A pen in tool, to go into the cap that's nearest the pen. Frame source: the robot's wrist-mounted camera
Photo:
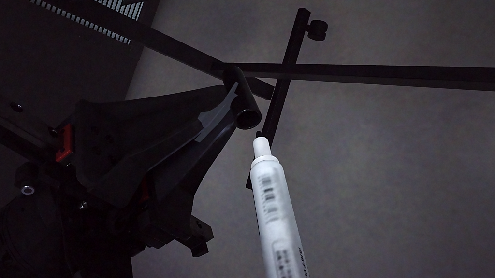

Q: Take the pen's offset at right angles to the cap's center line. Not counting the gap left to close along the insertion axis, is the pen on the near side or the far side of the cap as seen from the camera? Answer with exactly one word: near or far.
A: far
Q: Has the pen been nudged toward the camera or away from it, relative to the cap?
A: Away from it
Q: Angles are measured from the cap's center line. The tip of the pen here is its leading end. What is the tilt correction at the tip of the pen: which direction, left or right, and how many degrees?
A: Left, 6°
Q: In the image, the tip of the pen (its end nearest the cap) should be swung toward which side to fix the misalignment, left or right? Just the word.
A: left
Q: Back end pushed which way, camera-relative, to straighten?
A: Away from the camera.
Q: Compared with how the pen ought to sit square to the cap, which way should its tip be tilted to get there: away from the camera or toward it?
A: Toward it
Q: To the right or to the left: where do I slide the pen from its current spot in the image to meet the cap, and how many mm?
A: To the left, 2.7 mm
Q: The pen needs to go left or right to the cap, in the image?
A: Left
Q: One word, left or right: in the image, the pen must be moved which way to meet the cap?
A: left
